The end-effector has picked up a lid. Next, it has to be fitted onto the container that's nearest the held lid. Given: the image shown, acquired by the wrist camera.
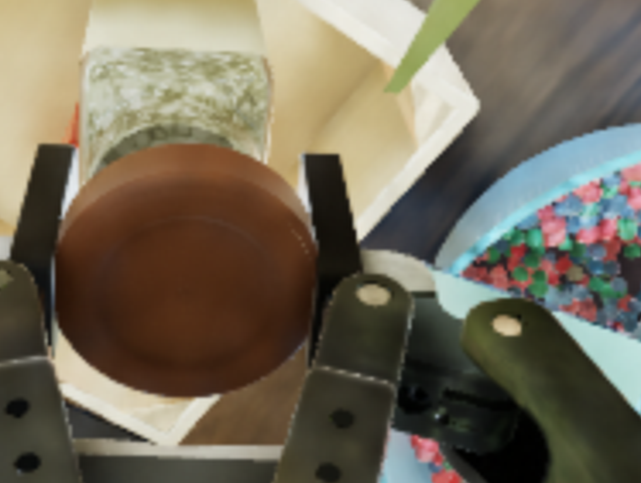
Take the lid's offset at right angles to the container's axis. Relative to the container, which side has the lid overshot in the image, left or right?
Right
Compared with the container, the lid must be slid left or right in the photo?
Left
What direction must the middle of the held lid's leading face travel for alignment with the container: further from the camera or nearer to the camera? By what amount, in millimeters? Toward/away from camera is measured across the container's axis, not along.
5.7 mm further
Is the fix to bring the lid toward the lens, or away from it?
Away from the lens, 5.7 mm.
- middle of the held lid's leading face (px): (185, 256)
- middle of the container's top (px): (173, 204)
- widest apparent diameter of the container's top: 186 px
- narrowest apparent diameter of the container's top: 159 px
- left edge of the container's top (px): (79, 204)
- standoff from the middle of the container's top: 27.8 mm
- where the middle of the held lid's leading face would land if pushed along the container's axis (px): (185, 179)
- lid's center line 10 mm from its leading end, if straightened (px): (186, 289)
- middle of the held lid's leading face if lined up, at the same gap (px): (172, 284)
